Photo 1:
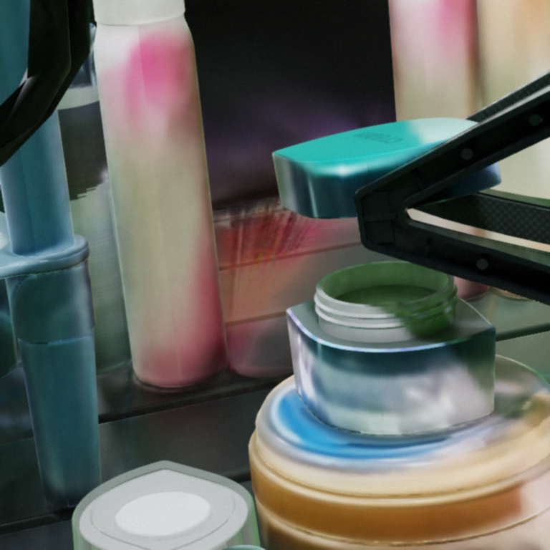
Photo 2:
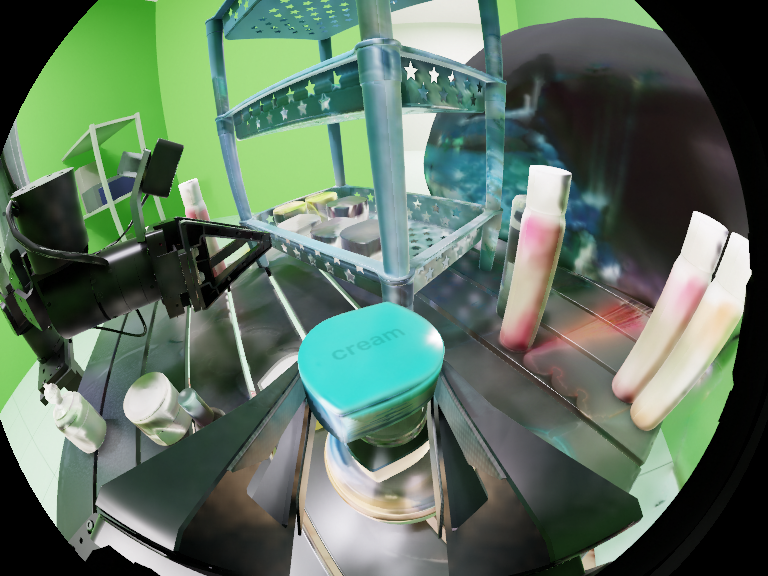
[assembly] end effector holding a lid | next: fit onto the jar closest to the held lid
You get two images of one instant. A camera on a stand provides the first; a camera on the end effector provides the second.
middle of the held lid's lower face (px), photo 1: (388, 195)
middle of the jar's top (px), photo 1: (384, 282)
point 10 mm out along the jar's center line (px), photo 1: (382, 246)
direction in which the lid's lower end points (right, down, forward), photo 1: [0.19, 0.96, 0.20]
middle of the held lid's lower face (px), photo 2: (371, 375)
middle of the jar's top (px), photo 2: (386, 402)
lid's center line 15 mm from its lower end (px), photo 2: (370, 343)
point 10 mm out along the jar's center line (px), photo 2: (384, 389)
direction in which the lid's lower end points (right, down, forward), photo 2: [-0.01, 0.89, 0.45]
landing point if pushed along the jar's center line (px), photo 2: (377, 409)
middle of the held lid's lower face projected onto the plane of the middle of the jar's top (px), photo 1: (394, 287)

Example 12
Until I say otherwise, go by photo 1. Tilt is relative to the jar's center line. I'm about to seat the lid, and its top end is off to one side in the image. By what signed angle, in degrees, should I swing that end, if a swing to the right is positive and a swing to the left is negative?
6°

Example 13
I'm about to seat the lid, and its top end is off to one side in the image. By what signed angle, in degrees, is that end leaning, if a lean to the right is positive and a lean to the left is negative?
-6°

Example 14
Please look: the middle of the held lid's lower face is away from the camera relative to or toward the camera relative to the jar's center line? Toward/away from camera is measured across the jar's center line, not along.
toward

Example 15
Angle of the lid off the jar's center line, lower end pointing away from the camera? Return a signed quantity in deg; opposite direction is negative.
-7
